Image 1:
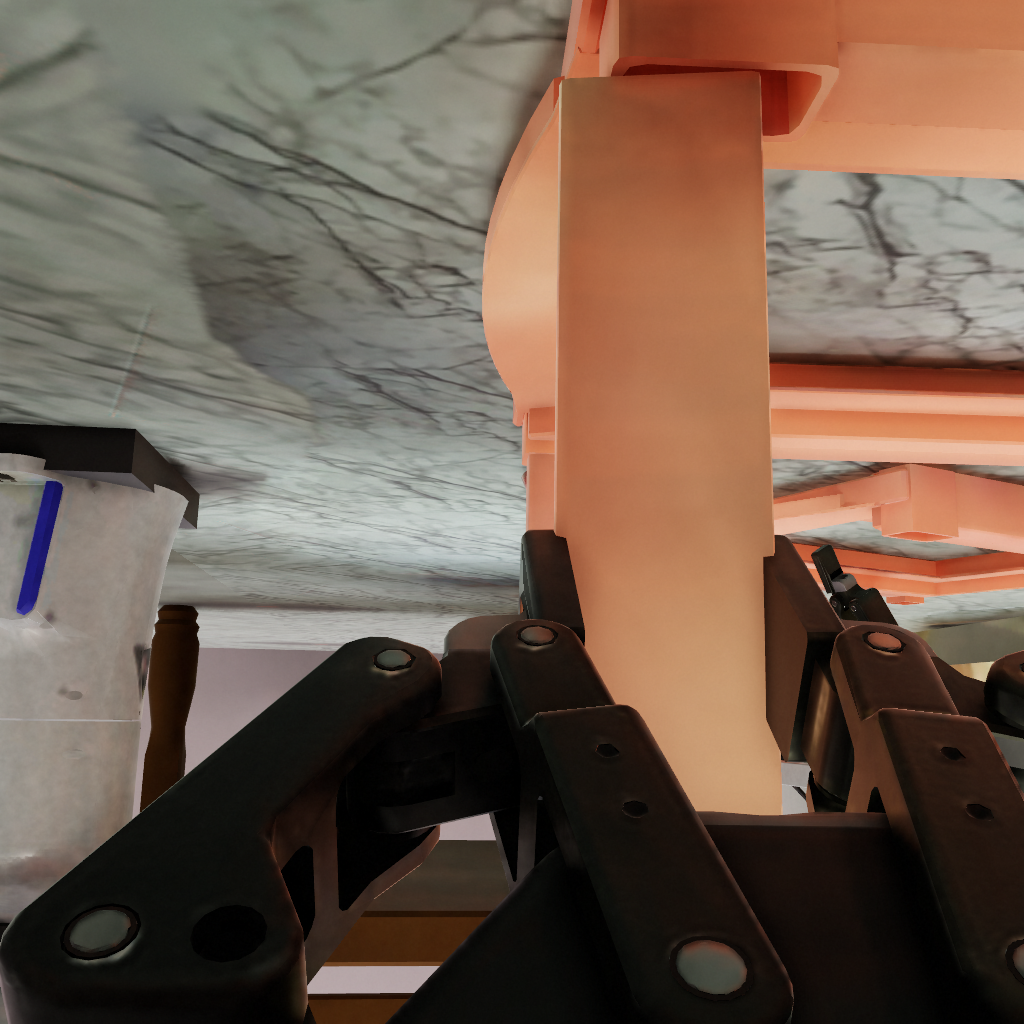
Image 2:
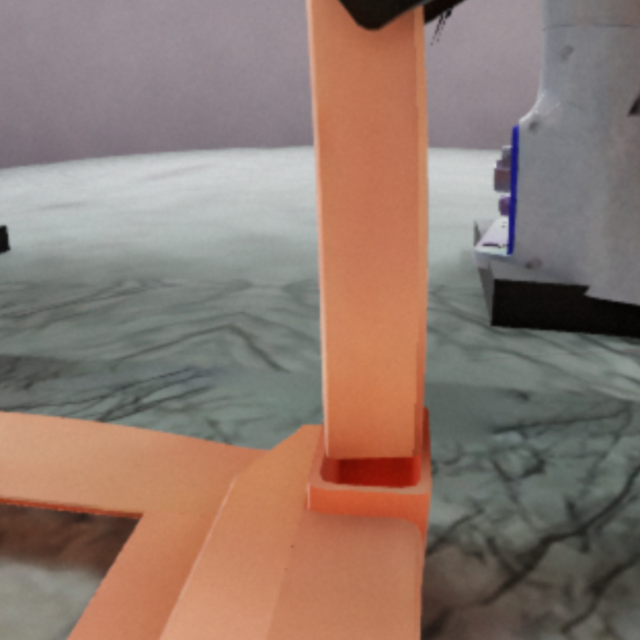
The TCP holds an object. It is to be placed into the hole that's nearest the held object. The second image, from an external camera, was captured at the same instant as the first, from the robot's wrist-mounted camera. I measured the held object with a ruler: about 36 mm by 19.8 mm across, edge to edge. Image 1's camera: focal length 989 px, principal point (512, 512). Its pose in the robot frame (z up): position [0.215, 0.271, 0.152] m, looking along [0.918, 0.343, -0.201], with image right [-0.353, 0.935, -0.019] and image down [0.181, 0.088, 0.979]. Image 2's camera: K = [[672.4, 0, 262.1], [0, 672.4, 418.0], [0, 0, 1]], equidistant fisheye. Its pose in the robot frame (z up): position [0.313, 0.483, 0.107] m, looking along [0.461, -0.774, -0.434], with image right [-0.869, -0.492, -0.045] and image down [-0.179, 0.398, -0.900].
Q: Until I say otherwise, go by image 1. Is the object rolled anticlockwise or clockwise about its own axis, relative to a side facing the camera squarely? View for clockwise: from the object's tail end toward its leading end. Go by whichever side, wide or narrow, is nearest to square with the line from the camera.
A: clockwise
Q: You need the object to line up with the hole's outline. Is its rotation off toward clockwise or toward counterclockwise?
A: It's off toward counterclockwise.
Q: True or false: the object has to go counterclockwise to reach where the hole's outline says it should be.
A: False.
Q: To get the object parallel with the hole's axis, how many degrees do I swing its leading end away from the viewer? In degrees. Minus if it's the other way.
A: +1
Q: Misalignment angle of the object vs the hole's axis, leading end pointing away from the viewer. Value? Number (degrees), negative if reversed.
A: -1
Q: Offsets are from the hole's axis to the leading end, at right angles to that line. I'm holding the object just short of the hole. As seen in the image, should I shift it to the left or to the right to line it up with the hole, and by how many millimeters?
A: To the right, 10.5 mm
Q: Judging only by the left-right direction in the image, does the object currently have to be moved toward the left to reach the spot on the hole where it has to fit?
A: No
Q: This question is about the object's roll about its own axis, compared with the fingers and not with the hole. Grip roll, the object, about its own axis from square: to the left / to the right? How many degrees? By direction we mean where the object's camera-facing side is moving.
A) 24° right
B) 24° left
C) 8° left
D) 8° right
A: C
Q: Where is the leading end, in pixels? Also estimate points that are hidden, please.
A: (656, 107)
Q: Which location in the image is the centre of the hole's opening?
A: (713, 101)
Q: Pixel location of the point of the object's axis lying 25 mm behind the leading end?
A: (657, 230)
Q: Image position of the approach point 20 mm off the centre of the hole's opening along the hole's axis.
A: (716, 200)
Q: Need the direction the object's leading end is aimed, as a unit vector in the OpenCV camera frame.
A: [0.02, -0.98, 0.19]
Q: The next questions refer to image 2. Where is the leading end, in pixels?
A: (367, 419)
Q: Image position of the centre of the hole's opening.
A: (374, 441)
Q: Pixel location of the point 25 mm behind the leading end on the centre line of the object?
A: (367, 313)
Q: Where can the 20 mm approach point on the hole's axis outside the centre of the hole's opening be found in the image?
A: (376, 353)
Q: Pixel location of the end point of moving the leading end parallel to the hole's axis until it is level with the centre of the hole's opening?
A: (367, 420)
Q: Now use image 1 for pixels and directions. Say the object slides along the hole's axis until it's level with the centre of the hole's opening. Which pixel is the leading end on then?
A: (656, 106)
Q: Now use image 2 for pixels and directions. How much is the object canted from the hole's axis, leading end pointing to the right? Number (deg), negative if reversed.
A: +1
